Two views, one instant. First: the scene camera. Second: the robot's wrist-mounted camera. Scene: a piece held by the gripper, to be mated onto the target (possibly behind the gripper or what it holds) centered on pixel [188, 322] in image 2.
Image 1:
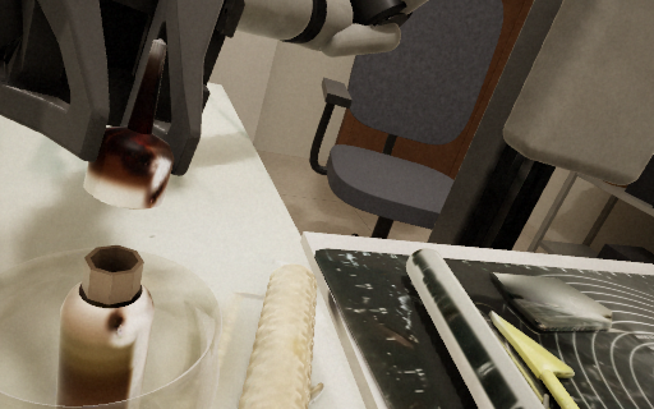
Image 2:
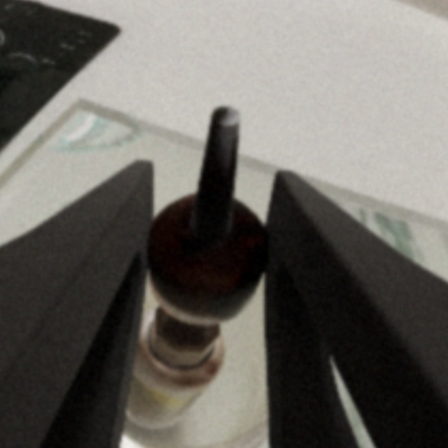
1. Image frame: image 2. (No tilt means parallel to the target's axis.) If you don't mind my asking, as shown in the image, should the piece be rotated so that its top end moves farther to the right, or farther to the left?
Its top end should move 5.1° farther to the right.
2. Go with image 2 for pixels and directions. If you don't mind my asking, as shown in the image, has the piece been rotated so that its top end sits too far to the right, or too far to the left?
Its top end sits 5.1° too far to the left.
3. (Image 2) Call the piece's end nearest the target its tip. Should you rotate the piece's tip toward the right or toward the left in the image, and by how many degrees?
Toward the left, 5.1°
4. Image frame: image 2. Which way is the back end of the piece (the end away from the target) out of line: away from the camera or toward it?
Toward it
